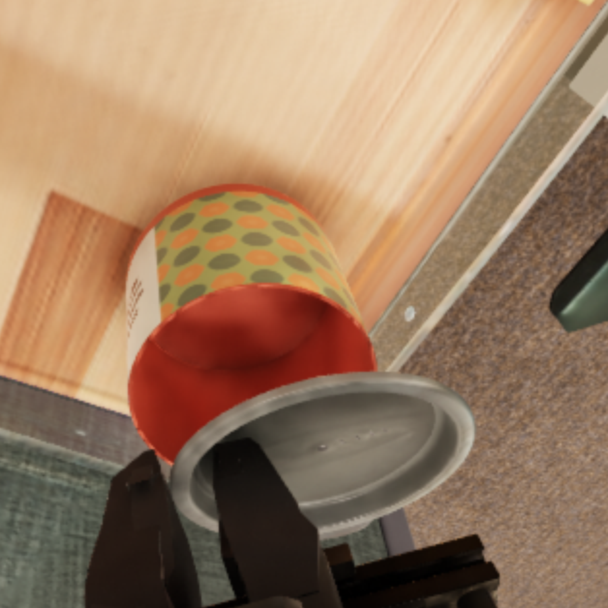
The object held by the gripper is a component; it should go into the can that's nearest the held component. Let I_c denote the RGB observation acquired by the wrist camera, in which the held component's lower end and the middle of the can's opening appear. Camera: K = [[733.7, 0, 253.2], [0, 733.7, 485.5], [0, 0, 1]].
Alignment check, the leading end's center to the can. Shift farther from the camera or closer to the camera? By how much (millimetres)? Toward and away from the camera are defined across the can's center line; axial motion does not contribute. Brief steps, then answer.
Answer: Leading end at (317,446), can at (254,395)
Gap along the axis ≈ 28.8 mm
Pushed straight in, it lands at (295,368)
Its miss has a component of 17.1 px closer to the camera
Scale that way ≈ 3.14 px/mm
Offset = 17.1 / 3.14 = 5.4 mm
=> farther, 5.4 mm
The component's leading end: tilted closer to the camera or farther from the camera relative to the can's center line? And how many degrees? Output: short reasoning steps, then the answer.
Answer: Leading end at (317,446)
10 mm back along its center line: (326,486)
If it were straight, that would be at (325,478)
The difference has a component of 9.0 px farther from the camera
At about 3.2 px/mm, that's 9.0 / 3.2 = 2.8 mm
Its back end leans asin(2.8 / 10) = 16° that way, so its leading end points closer to the camera
=> closer, 16°
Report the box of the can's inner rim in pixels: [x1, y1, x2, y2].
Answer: [132, 289, 372, 480]
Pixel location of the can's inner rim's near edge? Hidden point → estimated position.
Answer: (226,292)
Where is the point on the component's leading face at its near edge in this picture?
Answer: (304,374)
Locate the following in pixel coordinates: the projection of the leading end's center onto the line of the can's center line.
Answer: (270,475)
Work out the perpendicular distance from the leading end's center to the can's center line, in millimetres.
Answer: 12.8 mm
